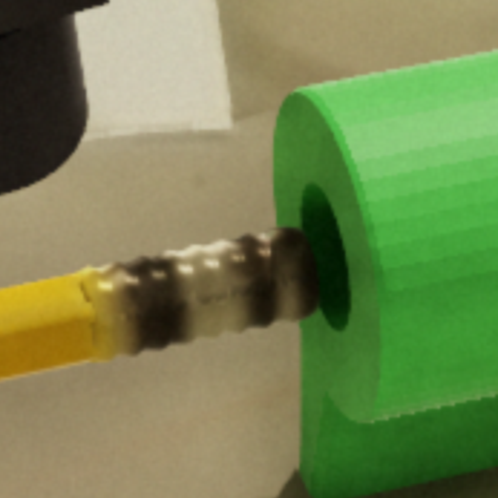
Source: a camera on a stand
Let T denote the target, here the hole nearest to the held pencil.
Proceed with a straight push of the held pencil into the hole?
Yes. It's lined up and straight, so push it straight in.
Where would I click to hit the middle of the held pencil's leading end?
(306, 270)
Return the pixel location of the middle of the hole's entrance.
(325, 257)
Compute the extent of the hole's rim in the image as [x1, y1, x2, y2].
[300, 181, 350, 332]
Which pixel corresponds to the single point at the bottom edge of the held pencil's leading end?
(316, 317)
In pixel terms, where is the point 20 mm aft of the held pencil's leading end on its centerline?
(70, 320)
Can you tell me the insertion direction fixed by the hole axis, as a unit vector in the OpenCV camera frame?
[0.93, -0.19, 0.31]
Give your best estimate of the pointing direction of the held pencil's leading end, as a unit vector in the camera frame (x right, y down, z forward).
[0.93, -0.20, 0.31]
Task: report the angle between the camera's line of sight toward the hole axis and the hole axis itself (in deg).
75°
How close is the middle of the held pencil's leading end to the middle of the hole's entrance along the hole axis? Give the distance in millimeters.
1.4 mm
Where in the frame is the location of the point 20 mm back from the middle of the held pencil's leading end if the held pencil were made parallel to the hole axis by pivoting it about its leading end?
(70, 318)
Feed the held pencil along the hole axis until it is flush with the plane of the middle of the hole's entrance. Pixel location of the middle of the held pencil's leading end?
(323, 267)
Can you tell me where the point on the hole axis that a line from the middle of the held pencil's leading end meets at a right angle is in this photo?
(308, 260)
